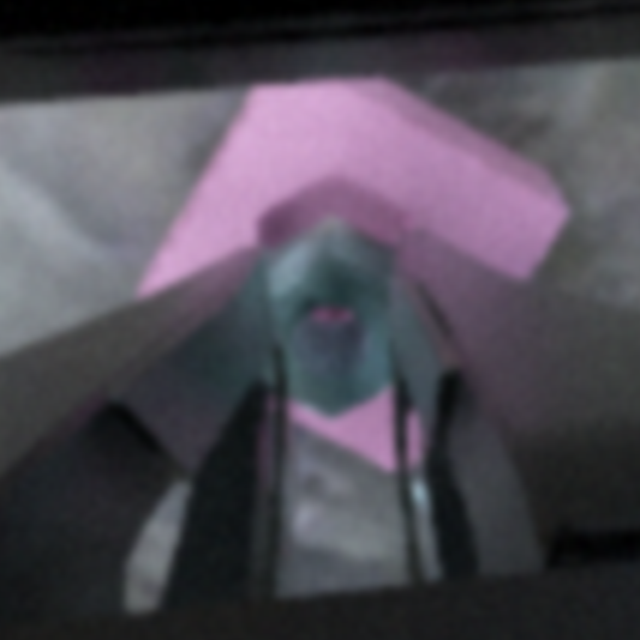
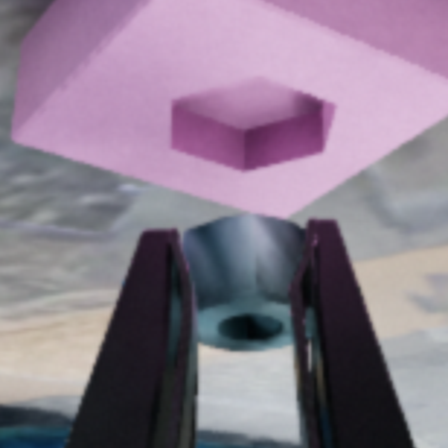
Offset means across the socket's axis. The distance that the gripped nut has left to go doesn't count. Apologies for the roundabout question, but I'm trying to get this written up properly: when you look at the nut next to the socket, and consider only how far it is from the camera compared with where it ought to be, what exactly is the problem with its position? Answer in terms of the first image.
It's too close to the camera
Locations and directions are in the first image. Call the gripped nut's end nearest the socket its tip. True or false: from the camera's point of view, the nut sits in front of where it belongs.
True
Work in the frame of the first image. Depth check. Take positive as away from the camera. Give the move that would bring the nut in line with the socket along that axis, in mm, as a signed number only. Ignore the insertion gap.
+3.2
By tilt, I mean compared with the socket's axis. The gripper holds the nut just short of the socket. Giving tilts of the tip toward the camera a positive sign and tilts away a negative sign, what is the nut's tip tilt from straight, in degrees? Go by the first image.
+3°
